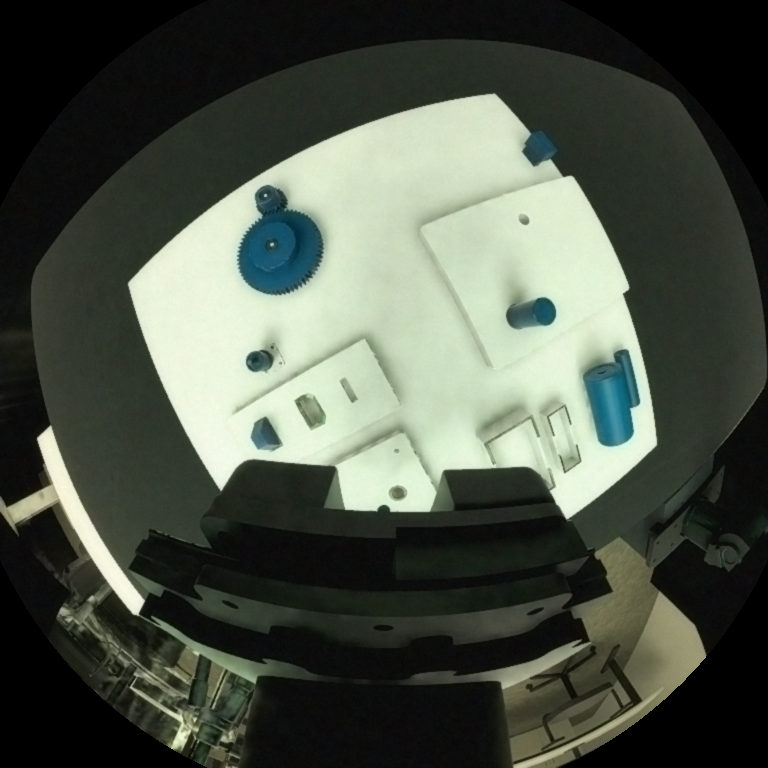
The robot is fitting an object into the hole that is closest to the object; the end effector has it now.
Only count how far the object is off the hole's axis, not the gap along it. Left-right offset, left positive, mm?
10.2 mm
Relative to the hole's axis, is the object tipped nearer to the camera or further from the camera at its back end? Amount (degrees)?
Hard to tell from this view: somewhere between 47° nearer and 3° nearer. I'd look again from closer, or from another side.
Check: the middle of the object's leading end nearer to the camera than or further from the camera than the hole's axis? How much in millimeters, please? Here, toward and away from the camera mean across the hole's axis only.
nearer, 3.6 mm
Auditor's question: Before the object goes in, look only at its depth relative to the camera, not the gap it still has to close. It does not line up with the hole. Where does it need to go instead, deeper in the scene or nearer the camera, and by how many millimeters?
Deeper in the scene, 3.6 mm
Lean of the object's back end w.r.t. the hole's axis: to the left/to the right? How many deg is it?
Can't tell exactly from this view: probably between 35° left and 9° right. A closer look or another angle would help.
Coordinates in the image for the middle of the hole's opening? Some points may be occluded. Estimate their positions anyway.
(398, 493)
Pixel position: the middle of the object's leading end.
(383, 510)
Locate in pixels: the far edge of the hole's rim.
(398, 498)
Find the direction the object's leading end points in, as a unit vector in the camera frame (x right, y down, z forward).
[0.00, 0.02, 1.00]
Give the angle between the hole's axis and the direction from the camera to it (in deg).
29°
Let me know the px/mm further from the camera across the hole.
1.2
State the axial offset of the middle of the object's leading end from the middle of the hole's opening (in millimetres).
28.0 mm
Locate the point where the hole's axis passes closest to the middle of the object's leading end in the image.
(400, 514)
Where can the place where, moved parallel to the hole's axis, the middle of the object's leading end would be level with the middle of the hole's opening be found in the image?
(383, 489)
